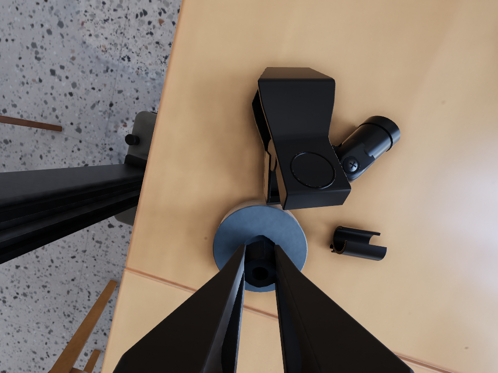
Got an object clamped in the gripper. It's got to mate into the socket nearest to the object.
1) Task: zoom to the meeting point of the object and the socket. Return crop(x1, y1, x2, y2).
crop(200, 200, 300, 300)
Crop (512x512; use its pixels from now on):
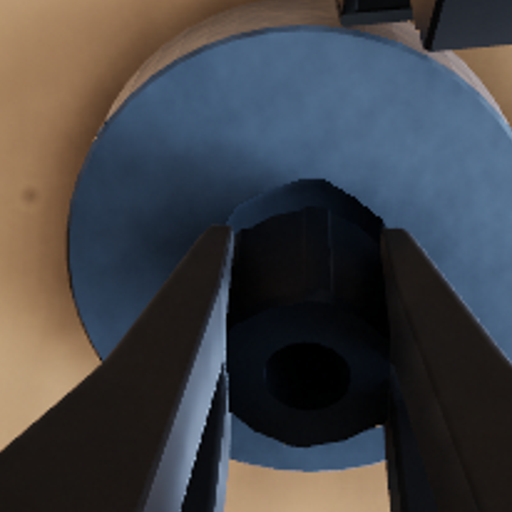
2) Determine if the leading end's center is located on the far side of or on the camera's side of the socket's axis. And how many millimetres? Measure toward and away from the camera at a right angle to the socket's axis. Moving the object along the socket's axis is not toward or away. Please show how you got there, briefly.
Leading end at [306, 275], socket at [305, 261]
Gap along the axis ≈ 6.7 mm
Pushed straight in, it lands at [305, 247]
Its miss has a component of 13.5 px towards the camera
Scale that way ≈ 7.12 px/mm
Offset = 13.5 / 7.12 = 1.9 mm
So: 1.9 mm to the camera's side
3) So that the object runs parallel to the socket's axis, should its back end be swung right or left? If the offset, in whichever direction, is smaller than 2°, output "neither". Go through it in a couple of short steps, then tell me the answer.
Leading end at [306, 275]
10 mm back along its center line: [306, 336]
If it were straight, that would be at [308, 323]
The difference has a component of 1.5 px left
At about 8.91 px/mm, that's 1.5 / 8.91 = 0.2 mm
Its back end leans asin(0.2 / 10) = 1° that way, so its leading end points right
So: neither
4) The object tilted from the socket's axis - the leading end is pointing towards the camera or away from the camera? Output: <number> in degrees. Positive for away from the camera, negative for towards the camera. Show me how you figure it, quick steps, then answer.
Leading end at [306, 275]
10 mm back along its center line: [306, 336]
If it were straight, that would be at [308, 323]
The difference has a component of 13.8 px away from the camera
At about 8.1 px/mm, that's 13.8 / 8.1 = 1.7 mm
Its back end leans asin(1.7 / 10) = 10° that way, so its leading end points towards the camera
So: -10
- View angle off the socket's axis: 30°
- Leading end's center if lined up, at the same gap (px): [305, 289]
